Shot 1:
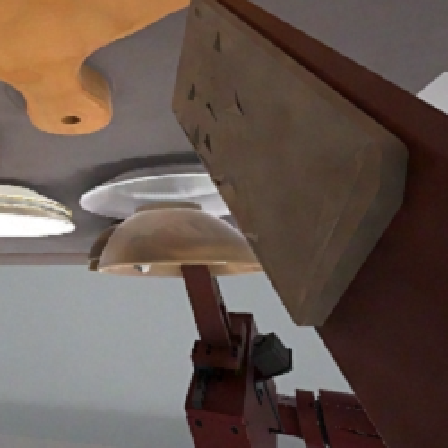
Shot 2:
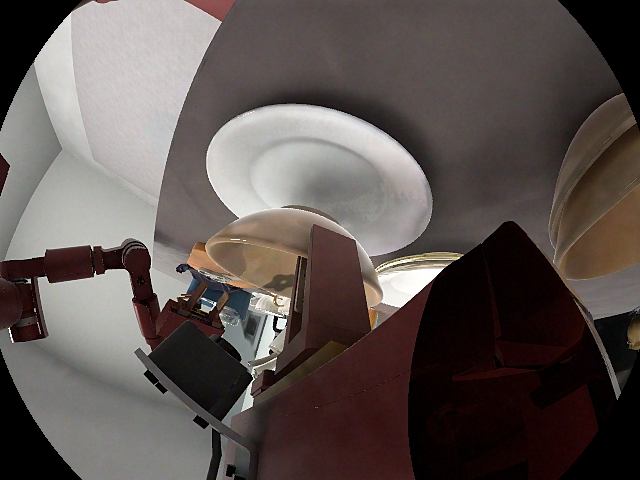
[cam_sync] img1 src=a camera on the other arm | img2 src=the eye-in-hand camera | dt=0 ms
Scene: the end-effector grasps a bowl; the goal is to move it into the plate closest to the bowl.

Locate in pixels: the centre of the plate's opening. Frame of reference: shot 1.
[176, 201]

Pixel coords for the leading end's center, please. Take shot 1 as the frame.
[167, 209]

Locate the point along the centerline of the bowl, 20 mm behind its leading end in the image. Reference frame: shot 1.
[172, 233]

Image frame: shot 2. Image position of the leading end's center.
[307, 226]

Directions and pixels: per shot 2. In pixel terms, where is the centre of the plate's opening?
[311, 208]

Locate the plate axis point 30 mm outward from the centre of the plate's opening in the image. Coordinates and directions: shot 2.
[300, 242]

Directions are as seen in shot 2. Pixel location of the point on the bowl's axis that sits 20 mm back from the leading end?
[301, 248]

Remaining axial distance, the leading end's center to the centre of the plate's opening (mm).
8.5 mm

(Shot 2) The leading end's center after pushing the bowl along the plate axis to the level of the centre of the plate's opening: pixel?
[310, 217]

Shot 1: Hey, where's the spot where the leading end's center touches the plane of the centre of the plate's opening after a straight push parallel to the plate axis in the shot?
[166, 199]

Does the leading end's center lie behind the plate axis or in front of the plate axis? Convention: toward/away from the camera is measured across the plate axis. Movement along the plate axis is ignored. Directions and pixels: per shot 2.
behind

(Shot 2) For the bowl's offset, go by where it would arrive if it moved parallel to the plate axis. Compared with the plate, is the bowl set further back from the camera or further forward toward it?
Further back
